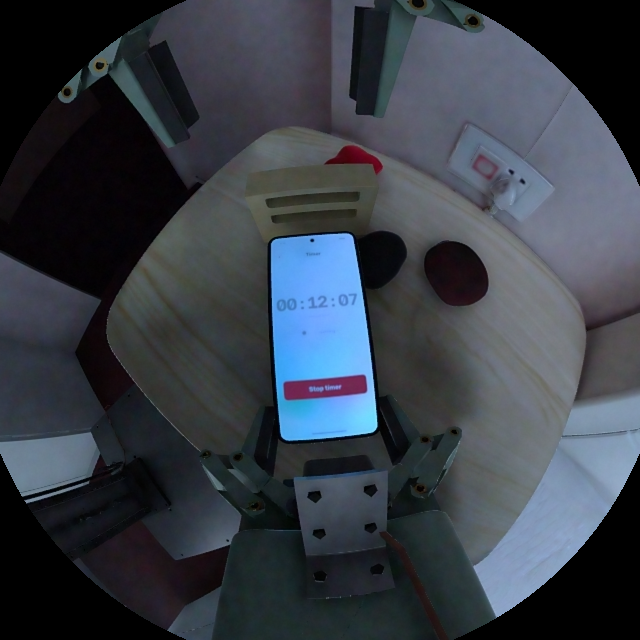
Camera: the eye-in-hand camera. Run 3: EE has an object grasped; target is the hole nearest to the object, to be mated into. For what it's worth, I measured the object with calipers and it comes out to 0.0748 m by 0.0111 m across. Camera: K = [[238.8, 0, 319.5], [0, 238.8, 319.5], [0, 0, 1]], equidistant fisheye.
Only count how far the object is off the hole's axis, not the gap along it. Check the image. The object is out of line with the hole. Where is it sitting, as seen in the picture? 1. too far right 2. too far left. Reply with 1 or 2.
2

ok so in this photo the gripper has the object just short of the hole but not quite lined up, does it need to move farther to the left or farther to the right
farther to the right

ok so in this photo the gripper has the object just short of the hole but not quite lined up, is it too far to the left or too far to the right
too far to the left
